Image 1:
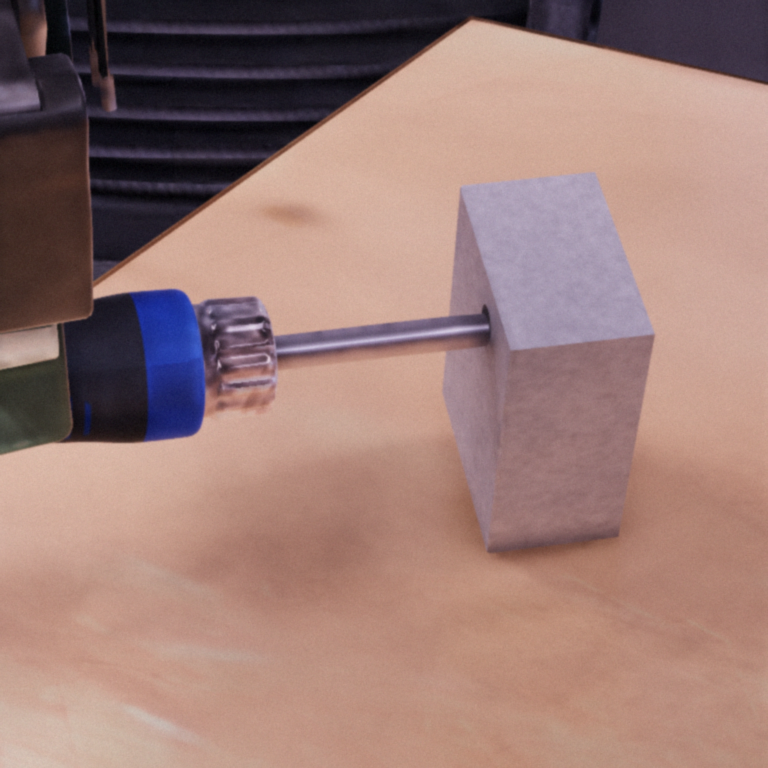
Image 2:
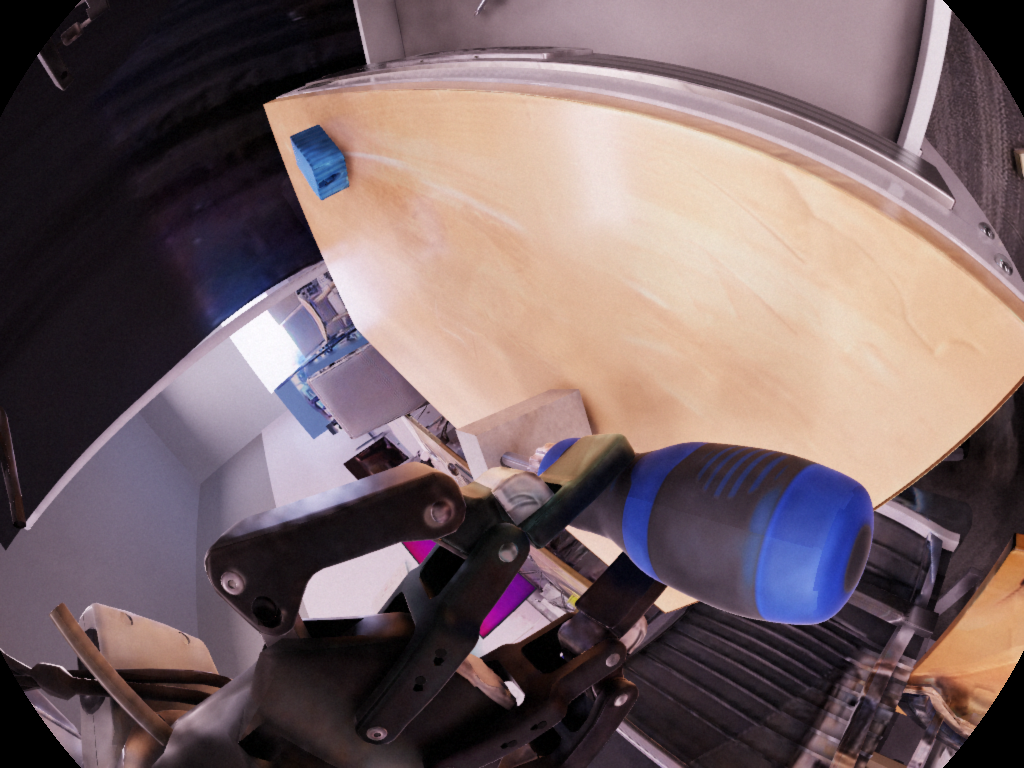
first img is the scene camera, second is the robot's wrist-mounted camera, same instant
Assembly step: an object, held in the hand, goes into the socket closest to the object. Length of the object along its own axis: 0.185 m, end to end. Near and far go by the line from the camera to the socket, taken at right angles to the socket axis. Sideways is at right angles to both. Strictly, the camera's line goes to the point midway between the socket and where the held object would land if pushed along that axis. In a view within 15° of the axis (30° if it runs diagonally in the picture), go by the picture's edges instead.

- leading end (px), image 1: (484, 329)
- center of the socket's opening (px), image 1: (486, 323)
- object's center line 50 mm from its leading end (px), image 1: (276, 350)
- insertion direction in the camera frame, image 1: [0.98, -0.11, 0.16]
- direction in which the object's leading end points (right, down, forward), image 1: [0.96, -0.10, 0.26]
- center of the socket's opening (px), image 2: (507, 461)
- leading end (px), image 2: (508, 458)
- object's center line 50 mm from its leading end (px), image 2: (548, 472)
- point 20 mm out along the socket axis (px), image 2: (524, 467)
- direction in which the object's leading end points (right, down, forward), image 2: [-0.36, 0.04, 0.93]
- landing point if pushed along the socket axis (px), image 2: (507, 458)
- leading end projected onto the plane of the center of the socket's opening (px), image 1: (487, 329)

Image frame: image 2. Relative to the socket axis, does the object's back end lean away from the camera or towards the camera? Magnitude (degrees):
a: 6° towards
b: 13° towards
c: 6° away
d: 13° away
a
